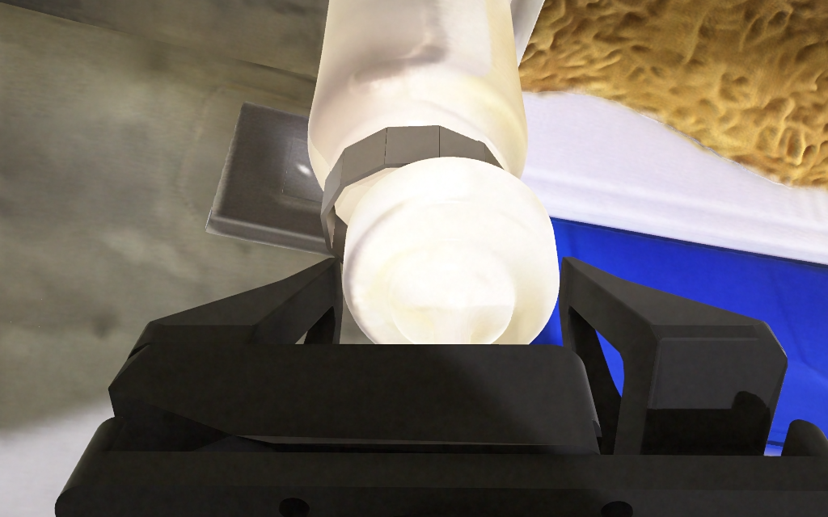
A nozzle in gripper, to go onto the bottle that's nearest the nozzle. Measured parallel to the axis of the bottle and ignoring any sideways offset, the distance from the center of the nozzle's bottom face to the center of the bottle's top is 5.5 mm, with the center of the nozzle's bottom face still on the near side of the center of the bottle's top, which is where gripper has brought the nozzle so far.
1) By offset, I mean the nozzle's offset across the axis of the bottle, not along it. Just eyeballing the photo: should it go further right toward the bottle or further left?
It should go further left.
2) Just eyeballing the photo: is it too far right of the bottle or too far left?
It's too far right.
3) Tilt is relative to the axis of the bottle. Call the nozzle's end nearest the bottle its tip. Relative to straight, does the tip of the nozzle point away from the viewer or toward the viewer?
away
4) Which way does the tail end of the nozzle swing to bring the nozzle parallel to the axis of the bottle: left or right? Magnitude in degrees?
0 degrees
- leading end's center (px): [450, 249]
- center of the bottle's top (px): [416, 232]
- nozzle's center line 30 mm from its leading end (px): [451, 331]
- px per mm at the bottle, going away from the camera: 2.6
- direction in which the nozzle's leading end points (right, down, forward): [0.03, -0.63, 0.77]
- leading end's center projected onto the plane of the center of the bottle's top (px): [450, 233]
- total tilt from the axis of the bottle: 11 degrees
